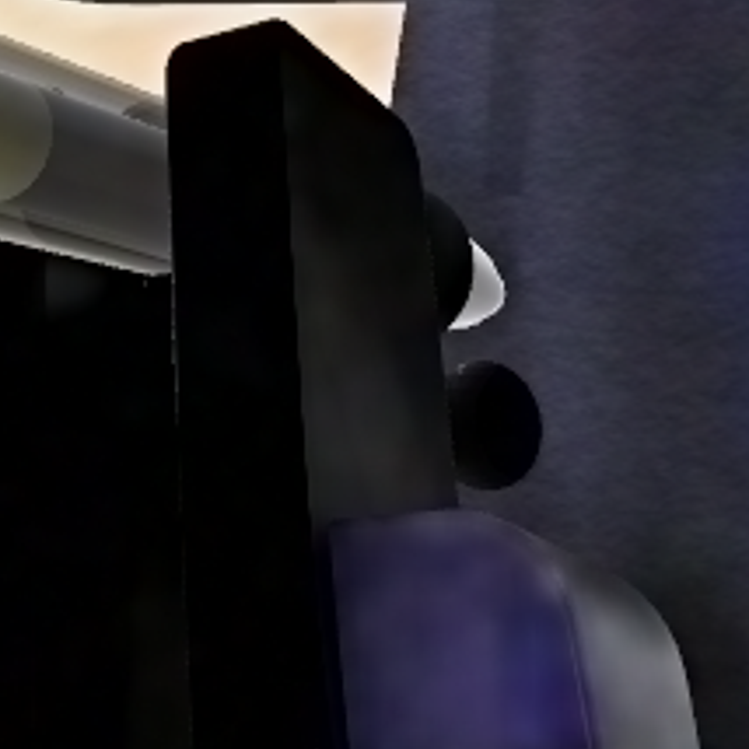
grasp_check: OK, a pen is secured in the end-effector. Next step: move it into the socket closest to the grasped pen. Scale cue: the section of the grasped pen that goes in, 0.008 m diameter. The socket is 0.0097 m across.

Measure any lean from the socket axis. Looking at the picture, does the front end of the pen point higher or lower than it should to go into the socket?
lower
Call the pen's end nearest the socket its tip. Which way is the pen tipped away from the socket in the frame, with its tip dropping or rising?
dropping
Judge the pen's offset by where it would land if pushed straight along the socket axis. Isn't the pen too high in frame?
Yes
